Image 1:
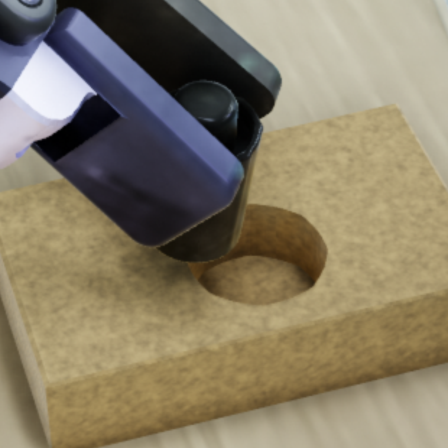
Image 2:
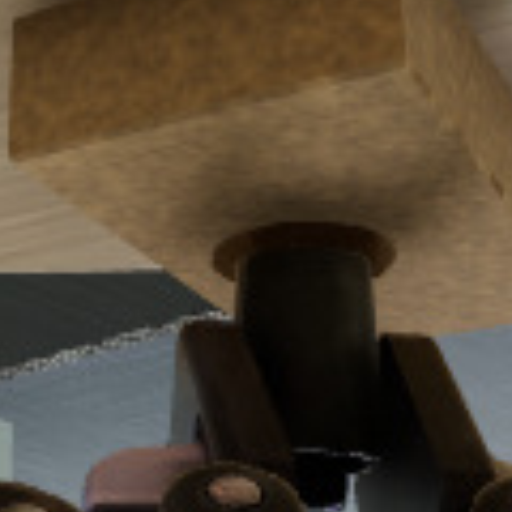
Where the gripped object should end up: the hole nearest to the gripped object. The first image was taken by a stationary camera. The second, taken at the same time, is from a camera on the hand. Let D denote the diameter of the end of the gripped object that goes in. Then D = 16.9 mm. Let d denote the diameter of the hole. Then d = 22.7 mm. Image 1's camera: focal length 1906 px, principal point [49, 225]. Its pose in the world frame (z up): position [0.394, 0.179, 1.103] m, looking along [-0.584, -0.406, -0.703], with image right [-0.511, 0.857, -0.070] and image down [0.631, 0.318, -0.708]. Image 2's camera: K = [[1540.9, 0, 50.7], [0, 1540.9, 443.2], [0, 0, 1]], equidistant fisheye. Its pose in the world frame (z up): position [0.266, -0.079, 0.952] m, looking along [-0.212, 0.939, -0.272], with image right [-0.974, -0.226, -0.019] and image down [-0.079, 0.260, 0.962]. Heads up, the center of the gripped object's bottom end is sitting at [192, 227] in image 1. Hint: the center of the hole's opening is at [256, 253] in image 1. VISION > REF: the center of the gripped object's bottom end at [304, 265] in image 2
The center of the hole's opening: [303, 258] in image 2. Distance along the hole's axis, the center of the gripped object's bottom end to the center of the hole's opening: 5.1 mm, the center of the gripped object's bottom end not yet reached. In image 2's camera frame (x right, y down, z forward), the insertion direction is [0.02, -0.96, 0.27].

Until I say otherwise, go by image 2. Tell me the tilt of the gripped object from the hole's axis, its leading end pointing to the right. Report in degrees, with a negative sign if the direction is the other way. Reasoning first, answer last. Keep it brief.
Leading end at [304, 265]
20 mm back along its center line: [303, 435]
If it were straight, that would be at [310, 432]
The difference has a component of 6.3 px to the left
At about 8.92 px/mm, that's 6.3 / 8.92 = 0.7 mm
Its rear end leans asin(0.7 / 20) = 2° that way, so its leading end points to the right
Answer: 2
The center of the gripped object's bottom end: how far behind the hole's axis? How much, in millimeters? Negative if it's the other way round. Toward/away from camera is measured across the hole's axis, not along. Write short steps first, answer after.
Image 2: leading end at [304, 265], hole at [303, 258]
Image 1: leading end at [192, 227], hole at [256, 253]
Let g be the gap along the axis, d the offset away from image 2's camera, and s the offset to the right in image 2
s ≈ 0.1 mm
In image 2 it looks 0.7 mm out along the axis: 0.92 g + 0.38 d = 0.7
In image 1 it looks -10.3 mm across the axis (right is positive): 1.0 d + 0.06 s = -10.3
Solving: g = 5.0 mm, d = -10.3 mm
Answer: -10.3
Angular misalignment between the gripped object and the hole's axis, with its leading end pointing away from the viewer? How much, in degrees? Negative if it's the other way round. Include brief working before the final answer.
Leading end at [304, 265]
20 mm back along its center line: [303, 435]
If it were straight, that would be at [310, 432]
The difference has a component of 4.4 px away from the viewer
At about 2.48 px/mm, that's 4.4 / 2.48 = 1.8 mm
Its rear end leans asin(1.8 / 20) = 5° that way, so its leading end points toward the viewer
Answer: -5
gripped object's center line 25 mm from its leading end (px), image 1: [203, 117]
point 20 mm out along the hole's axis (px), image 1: [257, 163]
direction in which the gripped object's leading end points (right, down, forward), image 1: [-0.01, 0.68, 0.74]
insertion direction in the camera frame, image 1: [0.07, 0.71, 0.70]
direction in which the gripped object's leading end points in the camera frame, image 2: [0.04, -0.98, 0.18]
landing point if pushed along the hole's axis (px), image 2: [302, 225]
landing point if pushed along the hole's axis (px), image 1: [193, 249]
